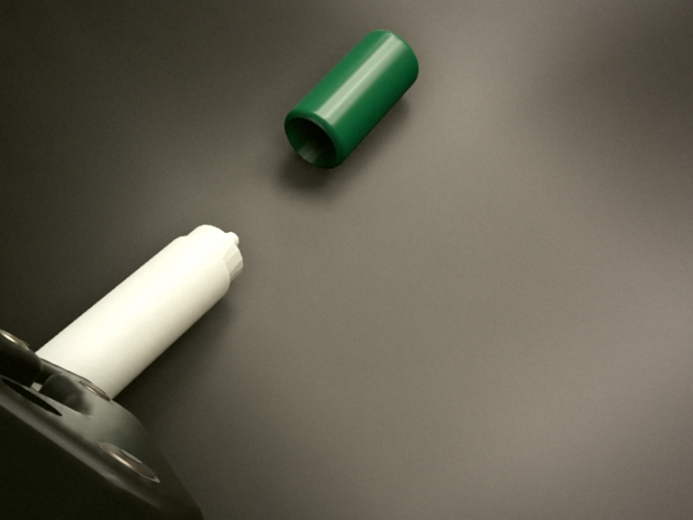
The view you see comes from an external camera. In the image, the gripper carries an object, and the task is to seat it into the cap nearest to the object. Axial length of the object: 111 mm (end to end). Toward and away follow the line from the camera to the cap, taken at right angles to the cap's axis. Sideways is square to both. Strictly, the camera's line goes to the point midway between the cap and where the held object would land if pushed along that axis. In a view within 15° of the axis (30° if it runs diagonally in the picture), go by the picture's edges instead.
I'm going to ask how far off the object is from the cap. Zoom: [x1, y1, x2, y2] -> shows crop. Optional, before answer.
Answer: [0, 40, 430, 470]
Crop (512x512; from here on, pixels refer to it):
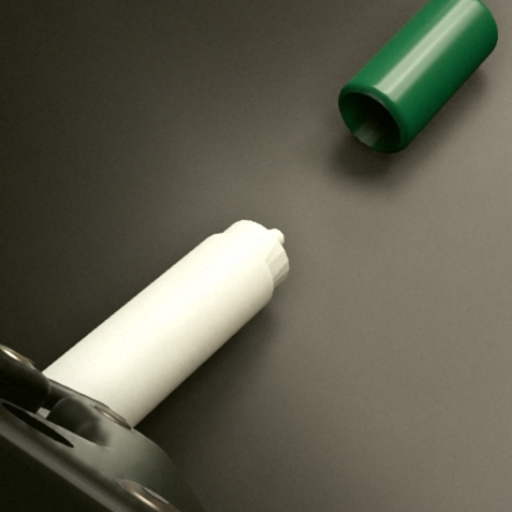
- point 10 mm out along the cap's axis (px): (343, 150)
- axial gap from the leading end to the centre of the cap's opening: 0.0353 m
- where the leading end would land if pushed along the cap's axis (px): (379, 127)

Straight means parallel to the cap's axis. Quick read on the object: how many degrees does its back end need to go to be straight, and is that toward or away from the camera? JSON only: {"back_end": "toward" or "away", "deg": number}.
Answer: {"back_end": "away", "deg": 11}

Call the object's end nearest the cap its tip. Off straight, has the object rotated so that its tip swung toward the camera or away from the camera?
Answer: Away from the camera
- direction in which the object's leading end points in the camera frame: [0.53, -0.54, 0.65]
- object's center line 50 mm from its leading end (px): (101, 388)
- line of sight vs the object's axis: 53°
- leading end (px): (279, 234)
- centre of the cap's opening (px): (370, 122)
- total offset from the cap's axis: 0.0024 m
